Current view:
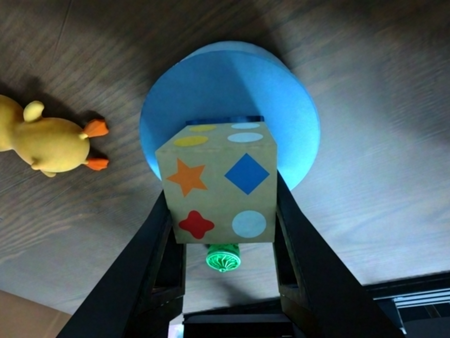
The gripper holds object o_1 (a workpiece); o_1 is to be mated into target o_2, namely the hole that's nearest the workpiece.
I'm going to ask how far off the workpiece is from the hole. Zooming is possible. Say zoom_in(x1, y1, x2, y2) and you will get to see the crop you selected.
zoom_in(130, 60, 300, 230)
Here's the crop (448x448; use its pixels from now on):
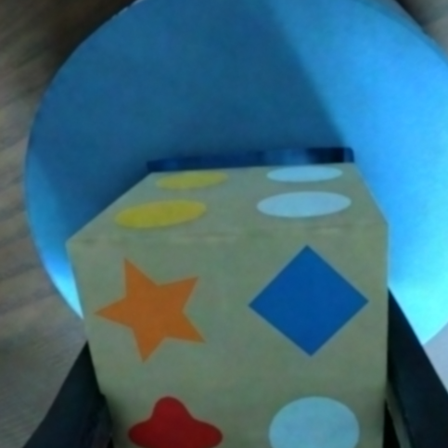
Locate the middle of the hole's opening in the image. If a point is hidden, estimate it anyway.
[256, 243]
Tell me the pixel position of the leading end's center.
[256, 262]
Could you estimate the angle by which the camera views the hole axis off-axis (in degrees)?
33 deg
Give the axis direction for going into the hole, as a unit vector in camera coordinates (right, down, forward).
[0.06, -0.61, 0.79]
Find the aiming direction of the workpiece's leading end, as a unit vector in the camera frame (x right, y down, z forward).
[0.07, -0.42, 0.91]
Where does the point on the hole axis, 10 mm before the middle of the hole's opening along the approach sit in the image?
[254, 264]
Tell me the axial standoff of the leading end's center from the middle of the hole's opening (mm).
8 mm
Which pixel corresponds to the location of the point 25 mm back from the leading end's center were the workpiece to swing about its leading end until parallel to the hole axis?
[249, 328]
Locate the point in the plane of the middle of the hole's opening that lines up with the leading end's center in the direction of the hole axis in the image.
[257, 246]
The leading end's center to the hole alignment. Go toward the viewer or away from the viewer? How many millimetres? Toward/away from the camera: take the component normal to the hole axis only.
Toward, 1 mm
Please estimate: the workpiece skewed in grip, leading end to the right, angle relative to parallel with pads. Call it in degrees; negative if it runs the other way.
2
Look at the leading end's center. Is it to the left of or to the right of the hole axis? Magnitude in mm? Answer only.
0 mm
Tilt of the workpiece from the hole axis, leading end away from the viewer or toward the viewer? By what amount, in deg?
Away, 13 deg
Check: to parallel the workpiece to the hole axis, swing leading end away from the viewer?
No
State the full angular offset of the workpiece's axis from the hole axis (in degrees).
13 deg
